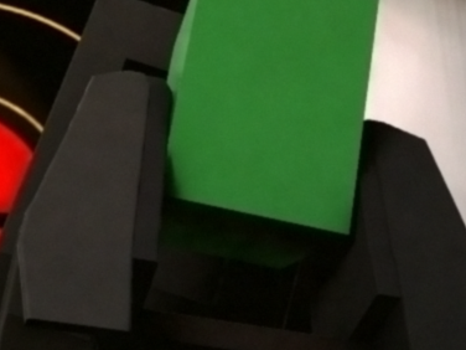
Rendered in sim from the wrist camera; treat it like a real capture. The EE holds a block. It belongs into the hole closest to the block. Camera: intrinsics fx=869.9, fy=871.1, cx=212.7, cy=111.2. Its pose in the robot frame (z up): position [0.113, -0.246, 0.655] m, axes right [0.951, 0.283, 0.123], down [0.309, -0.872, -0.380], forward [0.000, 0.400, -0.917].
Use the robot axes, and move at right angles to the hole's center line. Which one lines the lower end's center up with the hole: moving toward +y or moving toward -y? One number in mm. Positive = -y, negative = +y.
5.7

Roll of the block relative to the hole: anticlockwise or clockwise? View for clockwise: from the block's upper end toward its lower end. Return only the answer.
Anticlockwise

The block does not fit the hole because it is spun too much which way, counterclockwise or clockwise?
counterclockwise

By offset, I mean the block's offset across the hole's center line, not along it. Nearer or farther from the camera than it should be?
farther

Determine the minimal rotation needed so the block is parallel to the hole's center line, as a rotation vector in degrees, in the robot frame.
[-4, -4, 0]

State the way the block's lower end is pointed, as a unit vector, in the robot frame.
[-0.07, 0.07, -0.99]

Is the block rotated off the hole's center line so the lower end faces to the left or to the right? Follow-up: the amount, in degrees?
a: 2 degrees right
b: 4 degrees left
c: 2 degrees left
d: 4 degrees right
b

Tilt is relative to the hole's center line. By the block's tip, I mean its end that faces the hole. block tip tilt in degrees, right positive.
-4

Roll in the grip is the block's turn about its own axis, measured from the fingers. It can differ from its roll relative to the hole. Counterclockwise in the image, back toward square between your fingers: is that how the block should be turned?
Yes

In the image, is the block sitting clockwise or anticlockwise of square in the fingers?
clockwise

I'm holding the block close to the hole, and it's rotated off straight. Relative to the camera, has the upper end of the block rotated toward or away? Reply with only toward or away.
toward

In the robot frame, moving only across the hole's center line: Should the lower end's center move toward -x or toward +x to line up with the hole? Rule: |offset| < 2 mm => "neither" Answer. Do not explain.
-x

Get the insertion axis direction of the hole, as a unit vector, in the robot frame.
[0.00, 0.00, -1.00]

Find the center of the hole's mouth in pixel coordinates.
[168, 176]

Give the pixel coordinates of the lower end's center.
[226, 154]

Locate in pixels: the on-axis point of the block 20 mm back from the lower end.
[248, 124]

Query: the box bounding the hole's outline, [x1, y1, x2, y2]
[51, 57, 274, 307]

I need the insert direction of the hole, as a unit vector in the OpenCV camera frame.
[-0.12, 0.38, 0.92]

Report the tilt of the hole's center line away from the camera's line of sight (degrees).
19

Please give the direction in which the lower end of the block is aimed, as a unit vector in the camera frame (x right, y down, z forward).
[-0.17, 0.29, 0.94]

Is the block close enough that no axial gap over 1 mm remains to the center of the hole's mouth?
No

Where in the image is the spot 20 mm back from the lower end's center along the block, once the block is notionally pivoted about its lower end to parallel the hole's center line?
[242, 113]
